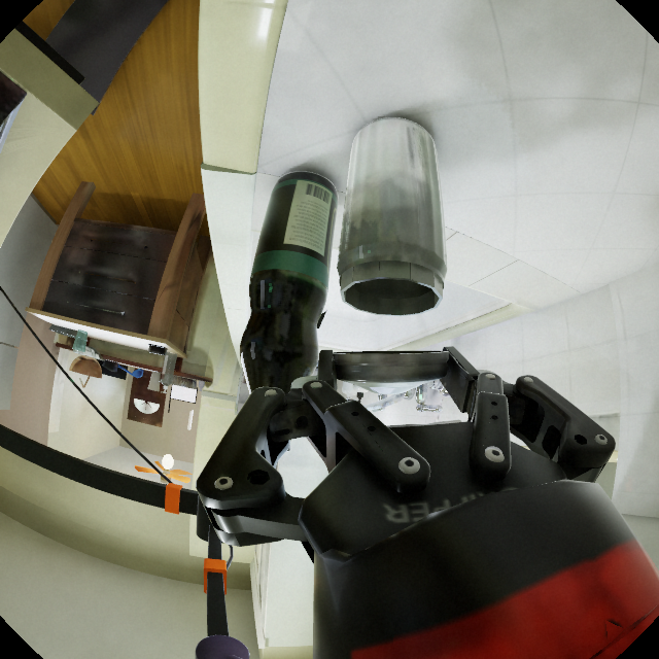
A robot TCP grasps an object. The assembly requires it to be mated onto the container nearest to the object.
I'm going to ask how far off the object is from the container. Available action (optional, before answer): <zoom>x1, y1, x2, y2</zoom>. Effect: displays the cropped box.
<zoom>250, 200, 470, 420</zoom>
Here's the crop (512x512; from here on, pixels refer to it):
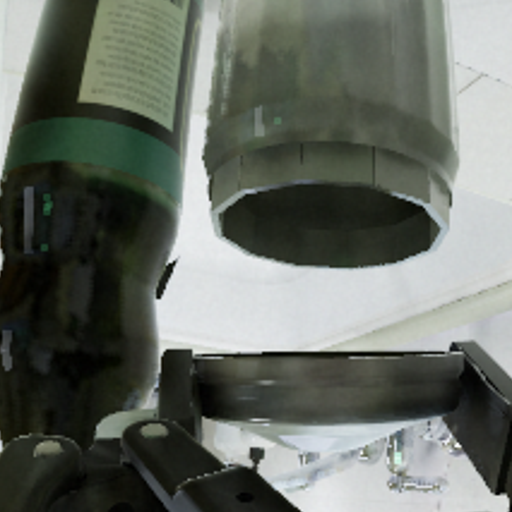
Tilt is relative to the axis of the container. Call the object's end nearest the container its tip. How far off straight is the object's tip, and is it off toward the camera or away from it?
13.0°, toward the camera
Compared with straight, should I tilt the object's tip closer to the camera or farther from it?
Farther from the camera.
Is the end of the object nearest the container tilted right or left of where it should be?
left
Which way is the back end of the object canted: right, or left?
It's canted right.
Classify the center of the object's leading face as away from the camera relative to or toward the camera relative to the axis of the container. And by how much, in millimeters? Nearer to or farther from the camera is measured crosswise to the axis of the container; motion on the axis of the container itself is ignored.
Toward, 0.1 mm
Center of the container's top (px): (328, 233)
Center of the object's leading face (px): (323, 353)
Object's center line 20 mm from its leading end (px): (323, 435)
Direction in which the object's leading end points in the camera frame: [-0.01, -1.00, 0.05]
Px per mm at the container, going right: 3.9
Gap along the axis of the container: 31.3 mm
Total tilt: 13.8°
